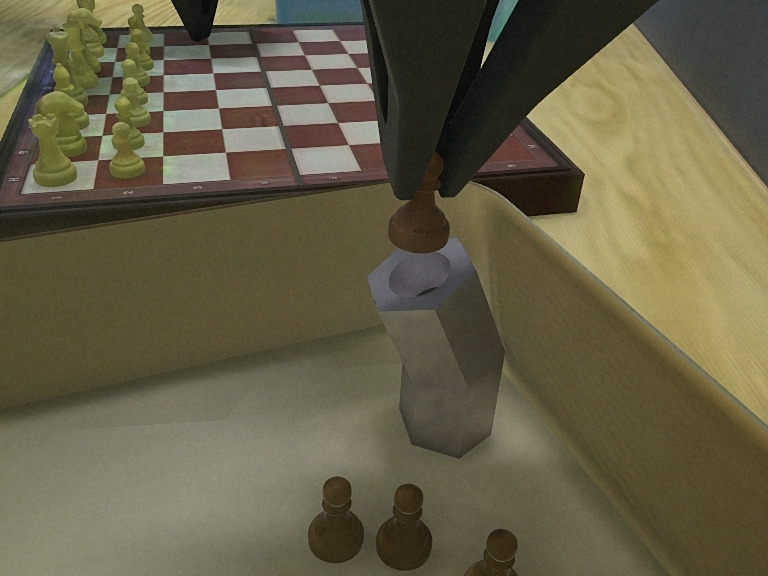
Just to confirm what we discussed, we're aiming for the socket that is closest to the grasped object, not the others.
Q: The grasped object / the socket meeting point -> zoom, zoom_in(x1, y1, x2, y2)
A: zoom_in(330, 140, 560, 370)
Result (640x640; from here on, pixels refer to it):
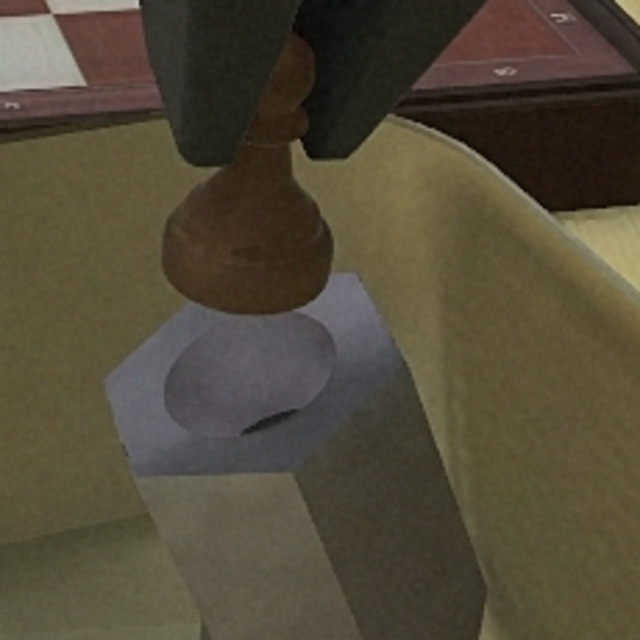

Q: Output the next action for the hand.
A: Swing the grasped object's back end 23.4° to the left, pivoting on its leading end. Shift the grasped object 2.9 mm to the left and 8.5 mm away from the viewer. Then guide it straight in.
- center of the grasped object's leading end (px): x=244, y=270
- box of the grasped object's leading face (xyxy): [160, 225, 329, 318]
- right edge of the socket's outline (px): x=332, y=336
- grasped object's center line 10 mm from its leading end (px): x=256, y=157
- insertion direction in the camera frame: [0.33, 0.70, 0.63]
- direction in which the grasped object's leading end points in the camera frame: [-0.06, 0.80, 0.60]
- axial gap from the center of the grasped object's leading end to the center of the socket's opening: 16.4 mm
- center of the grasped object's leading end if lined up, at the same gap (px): x=186, y=226
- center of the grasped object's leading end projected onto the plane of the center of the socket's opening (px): x=305, y=418
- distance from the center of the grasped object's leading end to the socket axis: 9.0 mm
